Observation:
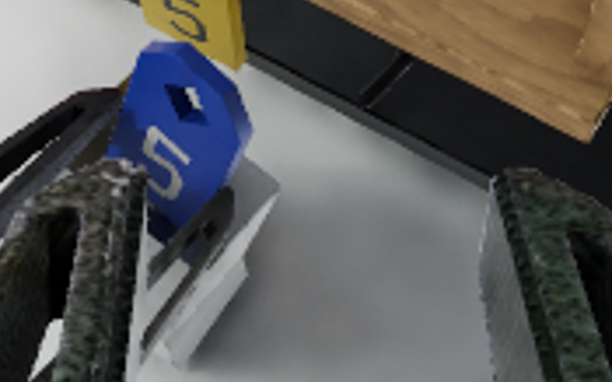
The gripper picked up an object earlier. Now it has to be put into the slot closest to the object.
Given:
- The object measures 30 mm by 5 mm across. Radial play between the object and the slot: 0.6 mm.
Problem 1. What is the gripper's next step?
Tilt the object's back end 4.1° farther from the camera, pivoting on its leading end. Turn it 4.7° counterclockwise, as seen from its back end. Shift the object 1 mm left. Then push it straight in.
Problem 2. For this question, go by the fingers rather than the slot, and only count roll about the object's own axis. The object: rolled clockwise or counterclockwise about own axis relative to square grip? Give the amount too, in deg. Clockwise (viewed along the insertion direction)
1.0° clockwise
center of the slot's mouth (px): (151, 195)
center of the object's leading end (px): (155, 194)
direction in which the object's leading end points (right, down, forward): [-0.25, 0.42, 0.87]
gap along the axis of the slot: 1 mm
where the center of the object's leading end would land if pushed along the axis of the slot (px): (154, 196)
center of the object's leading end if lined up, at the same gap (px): (152, 193)
